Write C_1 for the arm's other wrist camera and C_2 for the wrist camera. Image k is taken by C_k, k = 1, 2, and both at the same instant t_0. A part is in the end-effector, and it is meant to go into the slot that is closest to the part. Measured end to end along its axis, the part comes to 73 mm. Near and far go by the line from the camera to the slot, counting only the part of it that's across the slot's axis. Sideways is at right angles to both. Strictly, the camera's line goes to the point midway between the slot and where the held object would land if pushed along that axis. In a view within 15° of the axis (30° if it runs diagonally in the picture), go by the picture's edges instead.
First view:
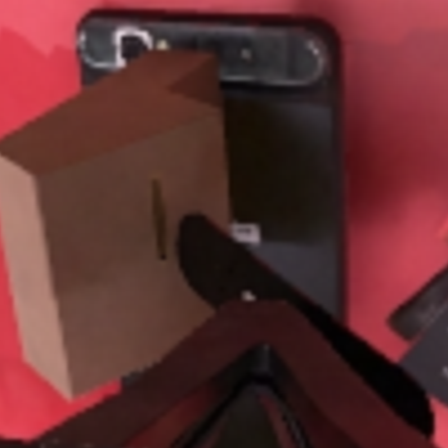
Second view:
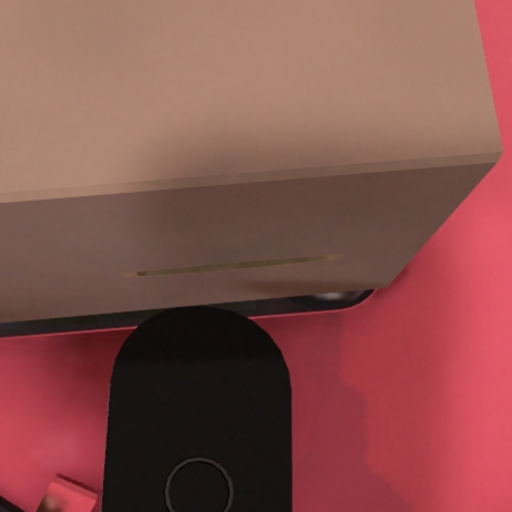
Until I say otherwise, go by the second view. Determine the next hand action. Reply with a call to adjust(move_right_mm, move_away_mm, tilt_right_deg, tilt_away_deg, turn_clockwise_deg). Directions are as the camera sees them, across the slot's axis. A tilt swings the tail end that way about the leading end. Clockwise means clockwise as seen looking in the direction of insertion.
adjust(3.3, -1.9, 7, 6, 0)
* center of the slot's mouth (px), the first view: (159, 220)
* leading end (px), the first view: (178, 235)
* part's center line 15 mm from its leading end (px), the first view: (219, 270)
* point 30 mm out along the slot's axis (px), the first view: (256, 270)
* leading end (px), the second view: (204, 307)
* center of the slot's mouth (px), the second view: (233, 266)
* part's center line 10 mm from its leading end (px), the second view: (200, 409)
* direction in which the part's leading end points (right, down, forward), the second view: [0.02, -0.92, 0.40]
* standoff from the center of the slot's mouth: 0.35 cm
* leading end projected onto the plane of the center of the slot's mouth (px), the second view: (201, 273)
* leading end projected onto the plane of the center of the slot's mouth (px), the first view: (168, 230)
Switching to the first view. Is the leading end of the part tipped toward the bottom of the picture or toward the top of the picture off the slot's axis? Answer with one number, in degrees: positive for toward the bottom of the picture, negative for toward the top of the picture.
-9
